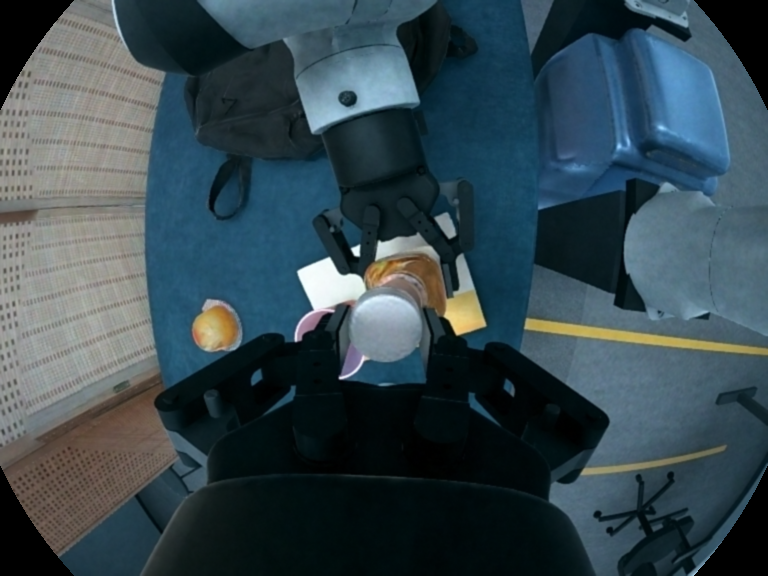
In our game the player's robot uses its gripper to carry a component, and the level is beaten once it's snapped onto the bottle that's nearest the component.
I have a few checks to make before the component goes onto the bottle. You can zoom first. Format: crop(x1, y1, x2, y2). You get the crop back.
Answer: crop(330, 250, 460, 380)
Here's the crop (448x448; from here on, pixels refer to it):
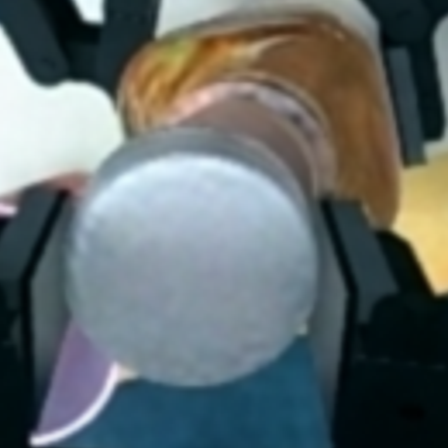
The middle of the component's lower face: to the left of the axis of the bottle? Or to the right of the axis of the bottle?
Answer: Left
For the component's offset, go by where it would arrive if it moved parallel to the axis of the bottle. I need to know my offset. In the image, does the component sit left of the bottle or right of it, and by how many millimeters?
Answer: Left of it, 2.0 mm
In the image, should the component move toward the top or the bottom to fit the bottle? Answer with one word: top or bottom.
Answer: top
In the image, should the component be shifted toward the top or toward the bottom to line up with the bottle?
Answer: Toward the top
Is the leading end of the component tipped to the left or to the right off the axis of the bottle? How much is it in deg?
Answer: Left, 11°
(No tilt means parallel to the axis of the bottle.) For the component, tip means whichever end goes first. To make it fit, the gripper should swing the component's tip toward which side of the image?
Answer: Right
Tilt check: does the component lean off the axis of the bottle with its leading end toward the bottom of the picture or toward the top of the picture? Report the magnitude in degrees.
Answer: Up, 6°
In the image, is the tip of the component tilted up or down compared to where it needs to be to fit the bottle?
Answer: up
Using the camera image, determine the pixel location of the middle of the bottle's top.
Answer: (228, 193)
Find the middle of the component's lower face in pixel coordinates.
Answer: (192, 235)
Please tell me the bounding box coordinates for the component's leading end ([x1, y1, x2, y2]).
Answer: [75, 122, 309, 338]
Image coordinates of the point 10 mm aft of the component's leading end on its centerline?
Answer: (191, 259)
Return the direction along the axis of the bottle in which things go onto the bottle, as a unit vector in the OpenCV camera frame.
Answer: [0.21, -0.18, 0.96]
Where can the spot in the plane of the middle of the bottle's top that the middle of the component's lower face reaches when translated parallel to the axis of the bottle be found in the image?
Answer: (218, 200)
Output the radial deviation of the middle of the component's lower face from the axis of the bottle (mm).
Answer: 2.5 mm
